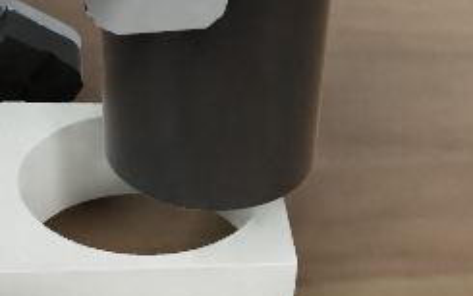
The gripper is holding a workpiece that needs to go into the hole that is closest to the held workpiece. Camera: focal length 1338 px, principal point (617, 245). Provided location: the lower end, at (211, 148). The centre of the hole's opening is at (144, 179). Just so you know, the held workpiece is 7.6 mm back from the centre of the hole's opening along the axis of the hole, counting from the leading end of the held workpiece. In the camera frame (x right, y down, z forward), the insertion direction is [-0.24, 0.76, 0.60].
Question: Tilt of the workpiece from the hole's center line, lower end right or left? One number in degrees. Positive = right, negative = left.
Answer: 1.2

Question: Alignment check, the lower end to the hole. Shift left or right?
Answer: left

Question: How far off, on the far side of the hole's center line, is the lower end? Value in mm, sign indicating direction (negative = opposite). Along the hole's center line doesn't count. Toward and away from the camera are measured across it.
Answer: 0.3

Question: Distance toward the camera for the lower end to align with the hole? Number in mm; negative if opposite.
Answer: 0.3

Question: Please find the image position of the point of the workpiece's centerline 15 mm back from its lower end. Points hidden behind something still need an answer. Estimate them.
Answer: (214, 77)

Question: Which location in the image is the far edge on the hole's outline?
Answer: (149, 113)

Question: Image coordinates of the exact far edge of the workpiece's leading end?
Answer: (212, 91)

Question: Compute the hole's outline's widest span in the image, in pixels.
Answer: 246

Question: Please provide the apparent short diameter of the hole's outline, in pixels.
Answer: 139

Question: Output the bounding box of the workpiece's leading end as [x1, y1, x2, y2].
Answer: [103, 91, 315, 212]

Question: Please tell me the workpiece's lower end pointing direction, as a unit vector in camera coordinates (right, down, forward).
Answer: [-0.22, 0.76, 0.61]

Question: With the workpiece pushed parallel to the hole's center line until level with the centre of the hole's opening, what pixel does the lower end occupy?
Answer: (209, 182)

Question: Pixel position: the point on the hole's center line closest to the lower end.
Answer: (145, 145)

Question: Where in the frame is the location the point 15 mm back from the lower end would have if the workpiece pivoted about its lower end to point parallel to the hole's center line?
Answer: (216, 77)
